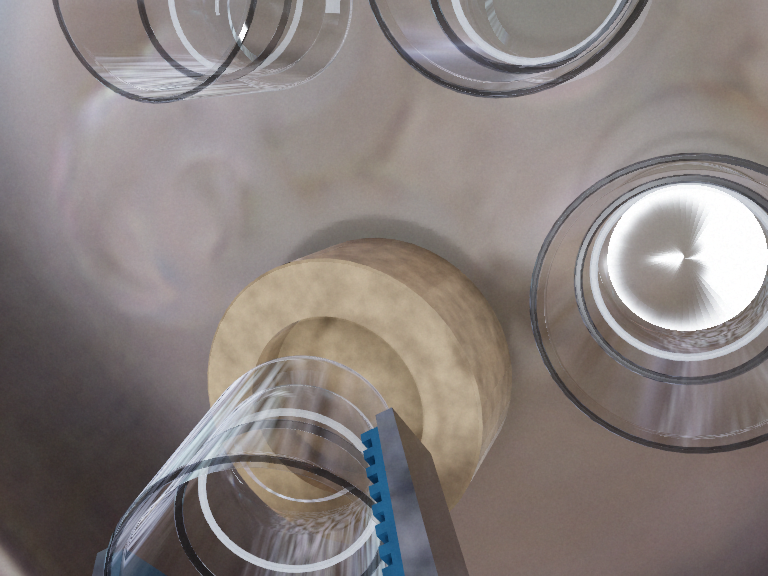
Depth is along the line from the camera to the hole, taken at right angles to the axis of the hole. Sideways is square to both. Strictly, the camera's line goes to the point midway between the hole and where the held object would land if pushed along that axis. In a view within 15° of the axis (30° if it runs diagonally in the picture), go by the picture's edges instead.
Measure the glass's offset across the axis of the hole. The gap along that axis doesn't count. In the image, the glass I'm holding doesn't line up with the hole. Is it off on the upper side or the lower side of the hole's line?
lower
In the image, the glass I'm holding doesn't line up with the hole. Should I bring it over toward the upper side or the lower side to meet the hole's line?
upper
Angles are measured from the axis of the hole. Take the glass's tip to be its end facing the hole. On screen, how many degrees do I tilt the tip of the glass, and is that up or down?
16°, down
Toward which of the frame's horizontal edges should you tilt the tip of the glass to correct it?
Toward the bottom edge
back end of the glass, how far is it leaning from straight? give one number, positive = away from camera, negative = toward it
-13°
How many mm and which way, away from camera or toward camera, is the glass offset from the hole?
4.2 mm away from the camera.
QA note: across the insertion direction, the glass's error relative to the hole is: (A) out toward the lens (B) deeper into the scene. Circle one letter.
B
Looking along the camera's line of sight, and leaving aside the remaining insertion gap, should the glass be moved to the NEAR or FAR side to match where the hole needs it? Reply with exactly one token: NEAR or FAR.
NEAR
